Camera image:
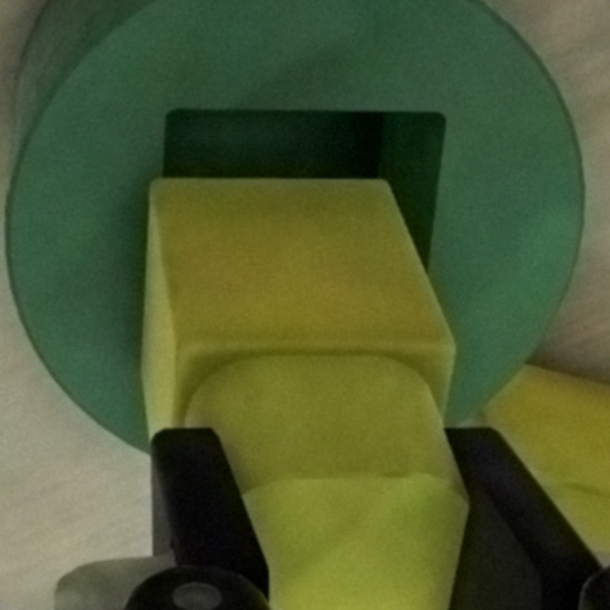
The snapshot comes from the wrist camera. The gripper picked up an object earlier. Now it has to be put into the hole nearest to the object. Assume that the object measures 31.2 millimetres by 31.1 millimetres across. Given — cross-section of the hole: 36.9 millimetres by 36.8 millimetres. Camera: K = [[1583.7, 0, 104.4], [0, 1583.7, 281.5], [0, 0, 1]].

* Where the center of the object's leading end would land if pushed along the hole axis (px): [258, 270]
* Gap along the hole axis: 3 mm

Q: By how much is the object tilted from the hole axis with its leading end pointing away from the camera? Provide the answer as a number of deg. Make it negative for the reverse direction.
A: -6

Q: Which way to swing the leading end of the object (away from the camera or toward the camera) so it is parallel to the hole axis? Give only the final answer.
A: Away
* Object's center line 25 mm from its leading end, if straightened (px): [286, 370]
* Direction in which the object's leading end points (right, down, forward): [-0.05, -0.53, 0.84]

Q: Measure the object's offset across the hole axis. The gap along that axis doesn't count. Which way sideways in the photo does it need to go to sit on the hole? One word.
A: right

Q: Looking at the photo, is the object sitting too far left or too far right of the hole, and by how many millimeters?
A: Too far left, 6 mm

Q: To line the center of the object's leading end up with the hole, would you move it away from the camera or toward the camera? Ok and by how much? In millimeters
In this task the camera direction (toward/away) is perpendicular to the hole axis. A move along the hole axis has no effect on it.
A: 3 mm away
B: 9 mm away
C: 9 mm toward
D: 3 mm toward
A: D
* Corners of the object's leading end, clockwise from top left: [150, 176], [389, 177], [361, 373], [140, 374]
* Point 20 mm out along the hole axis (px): [319, 307]

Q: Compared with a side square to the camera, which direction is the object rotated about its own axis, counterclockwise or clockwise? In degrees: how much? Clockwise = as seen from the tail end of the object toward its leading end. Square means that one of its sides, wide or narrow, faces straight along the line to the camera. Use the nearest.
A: Clockwise, 17 degrees
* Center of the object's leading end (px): [260, 279]
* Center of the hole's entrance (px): [296, 239]
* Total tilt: 6 degrees
